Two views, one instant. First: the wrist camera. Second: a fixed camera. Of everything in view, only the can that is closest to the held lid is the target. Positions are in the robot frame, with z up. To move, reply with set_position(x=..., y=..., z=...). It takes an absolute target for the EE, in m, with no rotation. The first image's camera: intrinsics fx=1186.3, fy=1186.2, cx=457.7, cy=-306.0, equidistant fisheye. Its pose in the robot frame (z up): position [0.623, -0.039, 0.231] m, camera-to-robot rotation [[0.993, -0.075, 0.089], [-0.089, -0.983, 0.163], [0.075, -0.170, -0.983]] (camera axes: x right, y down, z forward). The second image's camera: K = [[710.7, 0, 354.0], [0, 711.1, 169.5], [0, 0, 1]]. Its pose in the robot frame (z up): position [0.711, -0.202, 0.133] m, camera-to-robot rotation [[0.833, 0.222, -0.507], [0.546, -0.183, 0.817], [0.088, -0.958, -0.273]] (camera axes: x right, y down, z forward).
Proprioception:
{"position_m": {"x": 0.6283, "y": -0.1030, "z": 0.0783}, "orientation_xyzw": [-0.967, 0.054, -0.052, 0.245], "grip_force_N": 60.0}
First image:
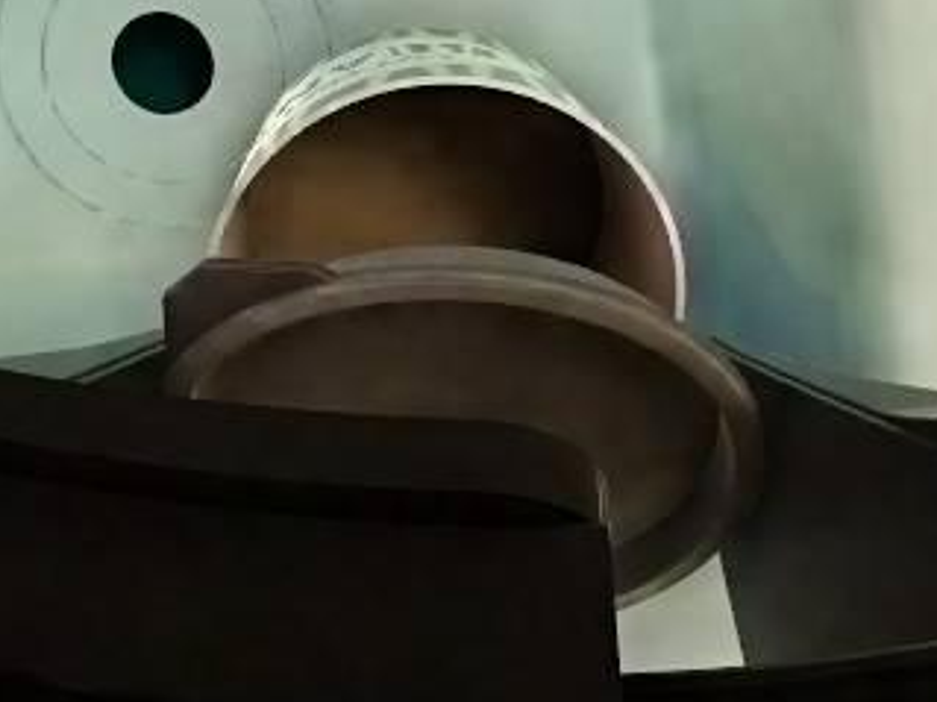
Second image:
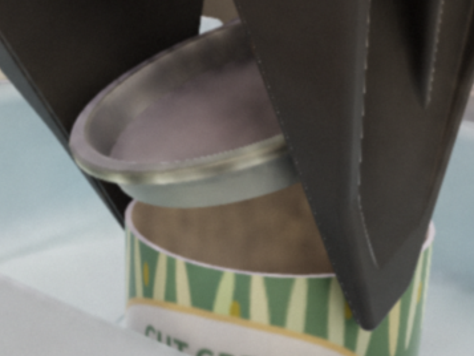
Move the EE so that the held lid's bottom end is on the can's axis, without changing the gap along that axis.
set_position(x=0.6292, y=-0.0955, z=0.0783)
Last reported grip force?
60.0 N
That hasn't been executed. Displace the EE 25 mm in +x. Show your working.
Now at {"x": 0.6283, "y": -0.1030, "z": 0.0783}
Move by {"x": 0.0250, "y": 0.0000, "z": 0.0000}
x: 0.6283 + 0.0250 = 0.6533
y: -0.1030 + 0.0000 = -0.1030
z: 0.0783 + 0.0000 = 0.0783
Answer: set_position(x=0.6533, y=-0.1030, z=0.0783)
